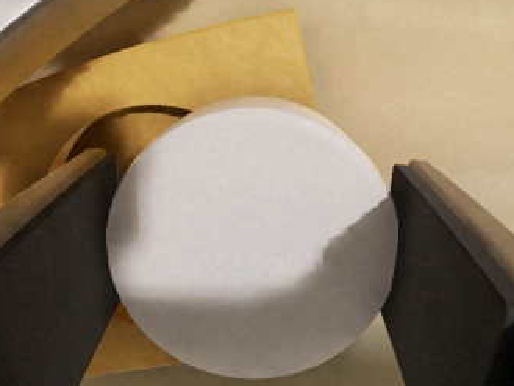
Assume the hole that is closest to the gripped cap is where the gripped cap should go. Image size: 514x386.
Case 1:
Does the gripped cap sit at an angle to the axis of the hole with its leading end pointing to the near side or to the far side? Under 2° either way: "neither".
far side

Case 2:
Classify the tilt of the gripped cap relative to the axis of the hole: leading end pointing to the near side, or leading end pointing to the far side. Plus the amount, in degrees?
4° to the far side

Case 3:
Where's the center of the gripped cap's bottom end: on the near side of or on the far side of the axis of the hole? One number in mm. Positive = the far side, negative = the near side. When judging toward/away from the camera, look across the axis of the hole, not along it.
-9

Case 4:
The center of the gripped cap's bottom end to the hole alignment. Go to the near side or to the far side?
far side

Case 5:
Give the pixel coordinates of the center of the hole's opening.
[155, 227]

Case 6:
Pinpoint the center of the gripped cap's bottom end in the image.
[254, 222]

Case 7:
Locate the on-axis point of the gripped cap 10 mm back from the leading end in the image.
[253, 239]

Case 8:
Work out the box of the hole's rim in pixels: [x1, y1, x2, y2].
[42, 104, 279, 329]

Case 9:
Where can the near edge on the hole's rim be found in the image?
[186, 109]

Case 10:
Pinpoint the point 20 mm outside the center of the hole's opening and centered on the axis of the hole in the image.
[134, 270]

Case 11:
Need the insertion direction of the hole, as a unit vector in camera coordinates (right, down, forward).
[0.02, -0.51, 0.86]

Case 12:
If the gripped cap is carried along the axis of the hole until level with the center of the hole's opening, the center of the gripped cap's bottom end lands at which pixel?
[254, 216]
